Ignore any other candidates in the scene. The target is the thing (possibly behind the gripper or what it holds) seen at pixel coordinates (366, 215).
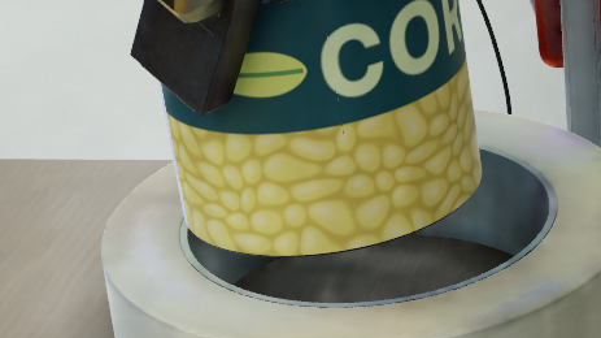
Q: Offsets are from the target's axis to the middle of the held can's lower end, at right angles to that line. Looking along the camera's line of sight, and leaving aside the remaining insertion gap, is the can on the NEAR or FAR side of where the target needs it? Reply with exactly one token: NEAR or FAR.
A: FAR
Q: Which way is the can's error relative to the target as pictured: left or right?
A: Left
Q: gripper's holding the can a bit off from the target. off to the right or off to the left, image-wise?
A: to the left
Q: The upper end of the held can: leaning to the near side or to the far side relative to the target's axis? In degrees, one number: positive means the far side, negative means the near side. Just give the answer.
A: +3
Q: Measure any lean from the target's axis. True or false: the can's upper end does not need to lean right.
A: false
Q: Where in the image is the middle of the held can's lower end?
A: (332, 192)
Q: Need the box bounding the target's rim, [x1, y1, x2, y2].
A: [186, 139, 547, 302]
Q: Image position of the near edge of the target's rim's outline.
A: (376, 301)
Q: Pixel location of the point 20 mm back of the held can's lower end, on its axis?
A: (317, 105)
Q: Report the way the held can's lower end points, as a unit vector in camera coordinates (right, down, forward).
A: [0.17, 0.90, 0.39]
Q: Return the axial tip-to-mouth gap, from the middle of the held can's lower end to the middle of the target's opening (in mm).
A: 4
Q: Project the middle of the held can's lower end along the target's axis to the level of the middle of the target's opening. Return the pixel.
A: (334, 210)
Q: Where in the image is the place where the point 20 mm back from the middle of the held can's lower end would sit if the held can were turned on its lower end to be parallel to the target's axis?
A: (323, 106)
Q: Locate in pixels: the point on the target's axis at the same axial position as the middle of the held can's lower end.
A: (365, 198)
